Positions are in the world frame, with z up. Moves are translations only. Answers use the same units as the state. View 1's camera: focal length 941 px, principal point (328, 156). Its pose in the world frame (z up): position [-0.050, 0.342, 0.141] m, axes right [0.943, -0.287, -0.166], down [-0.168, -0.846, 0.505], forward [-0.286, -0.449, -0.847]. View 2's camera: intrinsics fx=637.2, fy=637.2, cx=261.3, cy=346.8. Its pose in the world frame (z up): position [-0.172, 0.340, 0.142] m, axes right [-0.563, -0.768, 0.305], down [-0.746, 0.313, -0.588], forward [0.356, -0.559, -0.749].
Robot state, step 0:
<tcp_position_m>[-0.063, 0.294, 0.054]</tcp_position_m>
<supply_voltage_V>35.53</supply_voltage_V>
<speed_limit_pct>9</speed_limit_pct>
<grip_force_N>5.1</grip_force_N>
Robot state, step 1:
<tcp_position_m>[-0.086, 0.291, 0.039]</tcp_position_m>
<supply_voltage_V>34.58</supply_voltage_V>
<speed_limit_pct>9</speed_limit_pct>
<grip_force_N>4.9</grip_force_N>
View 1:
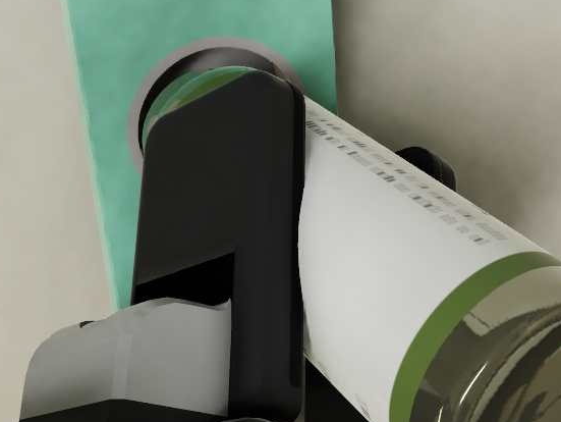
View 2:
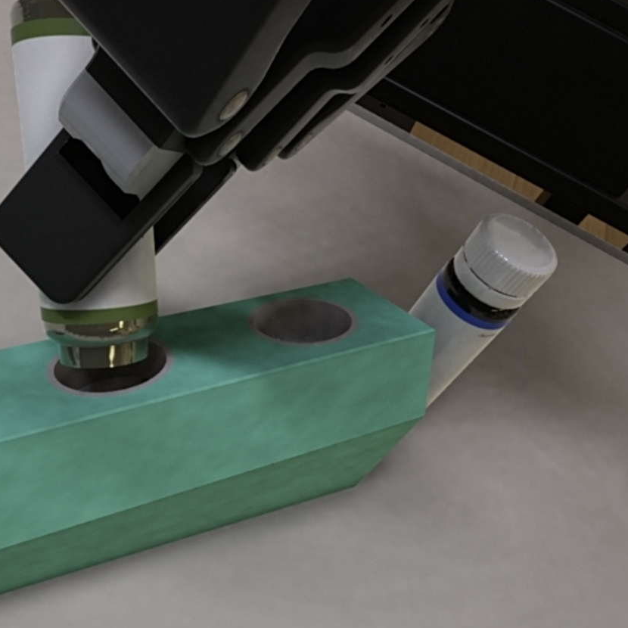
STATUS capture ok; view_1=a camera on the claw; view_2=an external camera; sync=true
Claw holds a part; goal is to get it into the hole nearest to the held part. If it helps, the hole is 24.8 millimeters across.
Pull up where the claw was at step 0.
[-0.063, 0.294, 0.054]
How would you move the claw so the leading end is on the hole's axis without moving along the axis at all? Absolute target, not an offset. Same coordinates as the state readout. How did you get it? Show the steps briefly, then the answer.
Now at [-0.086, 0.291, 0.039]
Move by [0.003, -0.003, -0.002]
x: -0.086 + 0.003 = -0.083
y: 0.291 - 0.003 = 0.288
z: 0.039 - 0.002 = 0.037
=> [-0.083, 0.288, 0.037]
